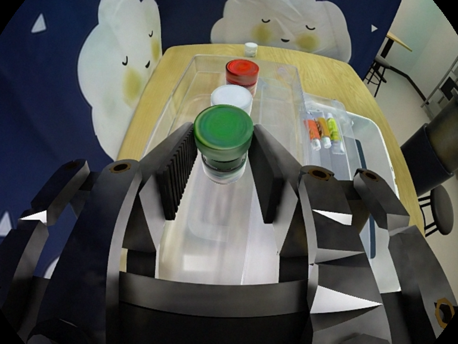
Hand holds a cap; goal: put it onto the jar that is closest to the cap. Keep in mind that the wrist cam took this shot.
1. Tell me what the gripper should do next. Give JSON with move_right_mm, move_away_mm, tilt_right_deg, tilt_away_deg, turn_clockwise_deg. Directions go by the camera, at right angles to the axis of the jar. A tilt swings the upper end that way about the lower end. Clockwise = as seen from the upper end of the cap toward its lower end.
{"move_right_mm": 0.5, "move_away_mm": 2.7, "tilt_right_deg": -1, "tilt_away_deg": 0, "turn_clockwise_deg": 0}
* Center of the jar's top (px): (224, 144)
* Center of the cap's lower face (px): (223, 137)
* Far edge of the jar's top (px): (224, 127)
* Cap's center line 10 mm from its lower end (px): (223, 126)
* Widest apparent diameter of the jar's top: 43 px
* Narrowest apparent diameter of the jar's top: 34 px
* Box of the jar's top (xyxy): [202, 128, 245, 162]
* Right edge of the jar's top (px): (245, 144)
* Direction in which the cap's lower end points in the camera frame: [-0.03, 0.44, 0.90]
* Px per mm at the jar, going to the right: 1.5
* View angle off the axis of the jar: 35°
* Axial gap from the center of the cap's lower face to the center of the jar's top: 11.1 mm
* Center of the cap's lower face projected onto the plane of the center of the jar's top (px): (223, 147)
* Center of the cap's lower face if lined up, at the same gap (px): (224, 133)
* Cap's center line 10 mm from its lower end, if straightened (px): (223, 126)
